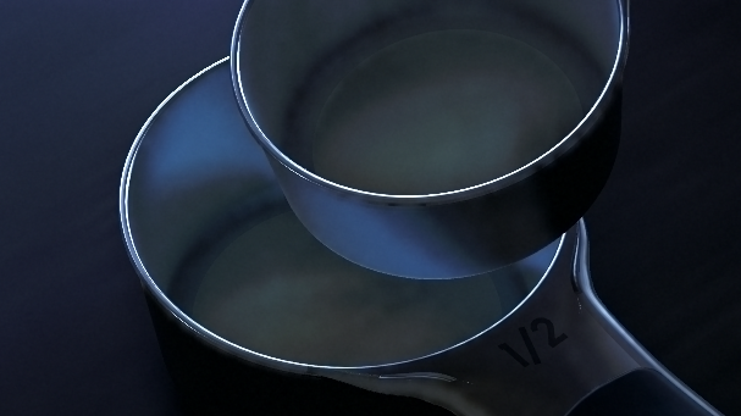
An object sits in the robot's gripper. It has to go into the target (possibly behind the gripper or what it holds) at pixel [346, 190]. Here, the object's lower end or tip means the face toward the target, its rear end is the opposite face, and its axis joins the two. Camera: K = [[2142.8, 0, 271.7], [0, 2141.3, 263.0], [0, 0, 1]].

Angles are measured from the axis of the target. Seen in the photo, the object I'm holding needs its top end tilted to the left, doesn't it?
No
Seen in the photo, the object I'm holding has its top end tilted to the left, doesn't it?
Yes
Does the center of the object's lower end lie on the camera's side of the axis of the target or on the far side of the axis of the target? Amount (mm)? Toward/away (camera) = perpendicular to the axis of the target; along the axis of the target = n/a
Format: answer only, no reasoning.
Far side, 2.1 mm
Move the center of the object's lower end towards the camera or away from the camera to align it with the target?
Towards
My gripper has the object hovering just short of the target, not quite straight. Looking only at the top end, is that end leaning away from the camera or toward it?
Toward the camera.
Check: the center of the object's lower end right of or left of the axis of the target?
Right
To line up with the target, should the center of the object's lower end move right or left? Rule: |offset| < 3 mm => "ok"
Left
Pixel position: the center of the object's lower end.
(447, 139)
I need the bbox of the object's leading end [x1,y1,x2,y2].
[279, 6, 619, 283]
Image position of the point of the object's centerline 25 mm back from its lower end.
(426, 39)
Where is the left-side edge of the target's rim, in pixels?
(127, 185)
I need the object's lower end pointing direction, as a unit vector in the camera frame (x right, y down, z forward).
[0.19, 0.54, 0.82]
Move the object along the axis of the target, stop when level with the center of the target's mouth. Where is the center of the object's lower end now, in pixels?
(445, 182)
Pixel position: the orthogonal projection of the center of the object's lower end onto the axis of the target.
(345, 147)
